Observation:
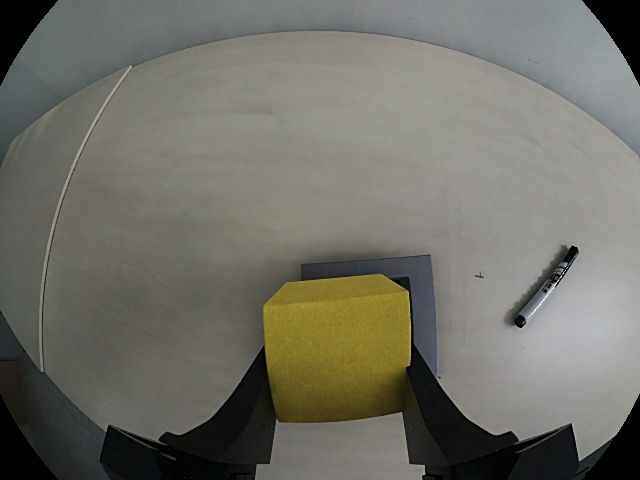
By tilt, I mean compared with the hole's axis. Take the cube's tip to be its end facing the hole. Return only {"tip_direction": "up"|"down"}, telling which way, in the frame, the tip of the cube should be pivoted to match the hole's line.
{"tip_direction": "down"}
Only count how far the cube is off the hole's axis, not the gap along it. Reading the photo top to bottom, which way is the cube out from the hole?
Toward the top
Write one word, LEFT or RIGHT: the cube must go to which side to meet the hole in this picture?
RIGHT
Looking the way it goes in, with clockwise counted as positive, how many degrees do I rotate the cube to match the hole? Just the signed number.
+2
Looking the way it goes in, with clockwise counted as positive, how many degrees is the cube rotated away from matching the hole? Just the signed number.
-2
